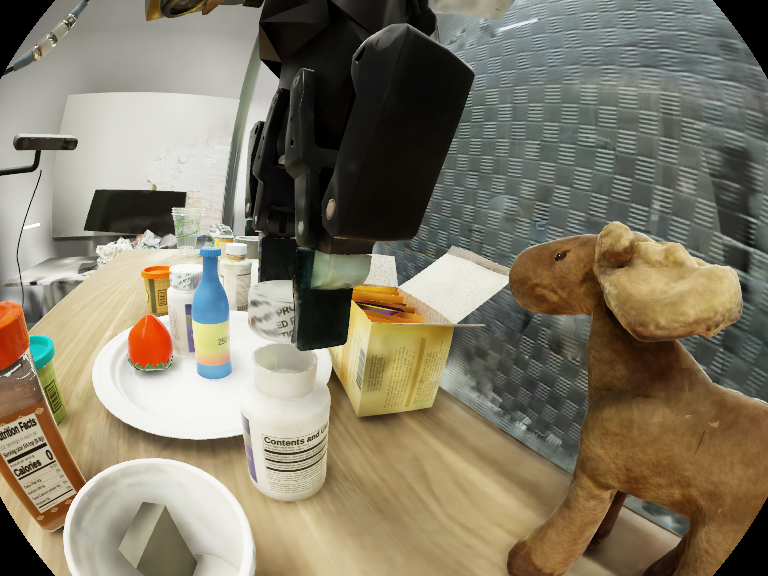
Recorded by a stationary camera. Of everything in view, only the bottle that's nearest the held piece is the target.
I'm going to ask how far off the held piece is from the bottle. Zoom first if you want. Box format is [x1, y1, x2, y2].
[220, 260, 370, 410]
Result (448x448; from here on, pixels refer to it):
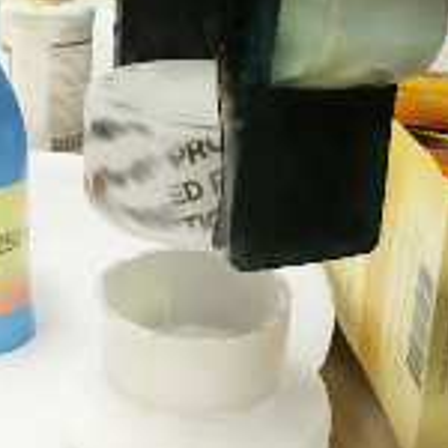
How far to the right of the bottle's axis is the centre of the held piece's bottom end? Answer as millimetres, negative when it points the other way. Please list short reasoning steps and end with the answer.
Bottom at (210, 199), bottle at (193, 288)
Gap along the axis ≈ 14.8 mm
Pushed straight on, it lands at (207, 287)
Its miss has a component of 13.7 px to the right
Scale that way ≈ 6.39 px/mm
Offset = 13.7 / 6.39 = 2.1 mm
So: 2.1
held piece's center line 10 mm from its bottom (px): (213, 136)
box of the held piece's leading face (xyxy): [83, 156, 336, 255]
